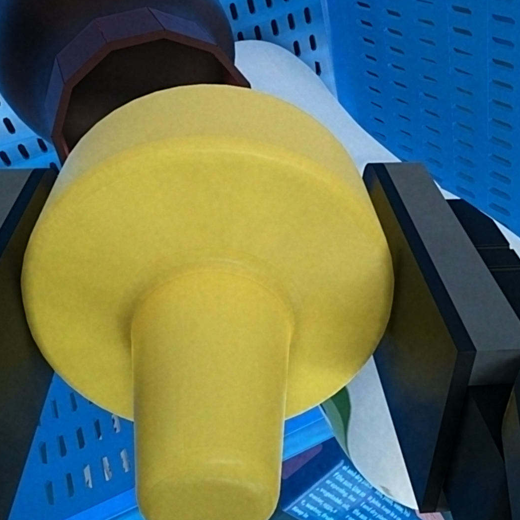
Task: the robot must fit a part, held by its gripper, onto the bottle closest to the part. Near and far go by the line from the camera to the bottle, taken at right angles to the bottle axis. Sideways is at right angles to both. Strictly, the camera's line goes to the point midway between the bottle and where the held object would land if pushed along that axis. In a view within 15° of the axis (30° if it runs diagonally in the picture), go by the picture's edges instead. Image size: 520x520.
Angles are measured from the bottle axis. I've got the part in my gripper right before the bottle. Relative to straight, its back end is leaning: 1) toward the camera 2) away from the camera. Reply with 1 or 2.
1
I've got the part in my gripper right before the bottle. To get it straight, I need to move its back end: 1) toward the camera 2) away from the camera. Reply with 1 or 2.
2
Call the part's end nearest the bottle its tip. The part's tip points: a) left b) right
b
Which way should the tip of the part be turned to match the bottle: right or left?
Left
